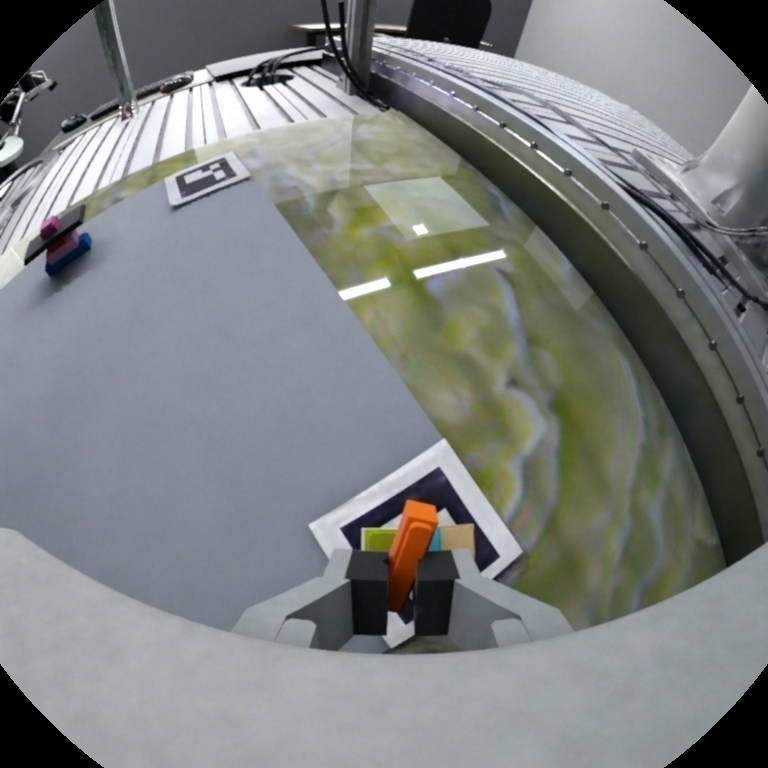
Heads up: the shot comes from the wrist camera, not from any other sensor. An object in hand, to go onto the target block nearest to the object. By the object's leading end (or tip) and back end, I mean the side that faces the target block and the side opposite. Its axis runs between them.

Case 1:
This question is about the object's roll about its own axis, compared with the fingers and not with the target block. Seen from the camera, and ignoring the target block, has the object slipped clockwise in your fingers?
Yes
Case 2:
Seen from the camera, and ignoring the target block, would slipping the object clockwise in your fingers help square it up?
No
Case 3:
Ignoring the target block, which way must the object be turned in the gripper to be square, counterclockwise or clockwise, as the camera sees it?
It must be turned counterclockwise in the gripper.
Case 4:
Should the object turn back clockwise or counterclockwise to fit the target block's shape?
counterclockwise
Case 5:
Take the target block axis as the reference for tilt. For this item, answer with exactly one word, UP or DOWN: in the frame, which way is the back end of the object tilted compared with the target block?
DOWN
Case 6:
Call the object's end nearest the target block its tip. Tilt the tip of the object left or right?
Left
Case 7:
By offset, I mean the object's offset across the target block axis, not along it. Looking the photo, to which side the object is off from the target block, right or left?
Right
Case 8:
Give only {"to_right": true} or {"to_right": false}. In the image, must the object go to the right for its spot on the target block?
{"to_right": false}
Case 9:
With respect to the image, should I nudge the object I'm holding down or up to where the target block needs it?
down
